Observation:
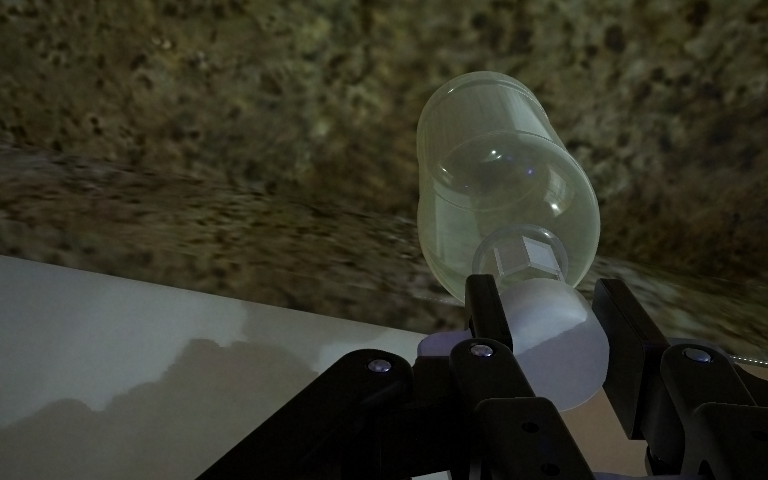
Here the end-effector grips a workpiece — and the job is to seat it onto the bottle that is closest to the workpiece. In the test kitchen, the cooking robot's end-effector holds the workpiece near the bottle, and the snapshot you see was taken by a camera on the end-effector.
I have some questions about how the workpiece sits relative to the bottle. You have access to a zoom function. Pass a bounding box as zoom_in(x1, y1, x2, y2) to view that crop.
zoom_in(450, 210, 650, 410)
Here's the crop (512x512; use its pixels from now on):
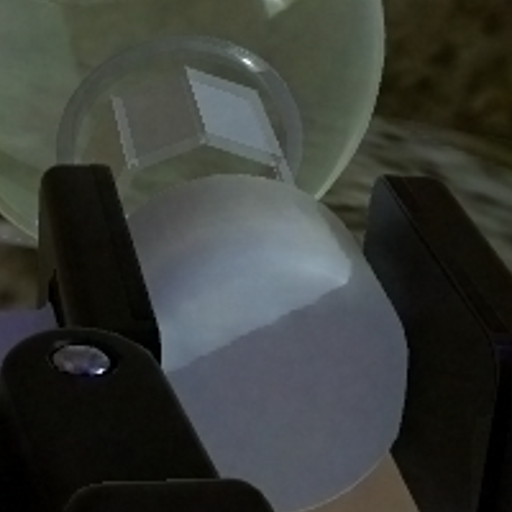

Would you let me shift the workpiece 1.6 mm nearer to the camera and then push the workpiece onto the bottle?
No. Swing the workpiece's back end 2.3° to the left and 9.3° further from the camera, pivoting on its leading end. Then make that move, and guide it straight on.
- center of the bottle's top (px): [201, 226]
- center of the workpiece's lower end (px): [227, 305]
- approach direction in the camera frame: [0.04, -0.44, 0.90]
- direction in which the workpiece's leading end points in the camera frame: [0.05, -0.28, 0.96]
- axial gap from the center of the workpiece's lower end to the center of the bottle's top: 12.8 mm
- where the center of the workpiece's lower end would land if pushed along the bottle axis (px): [207, 238]
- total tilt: 9.6°
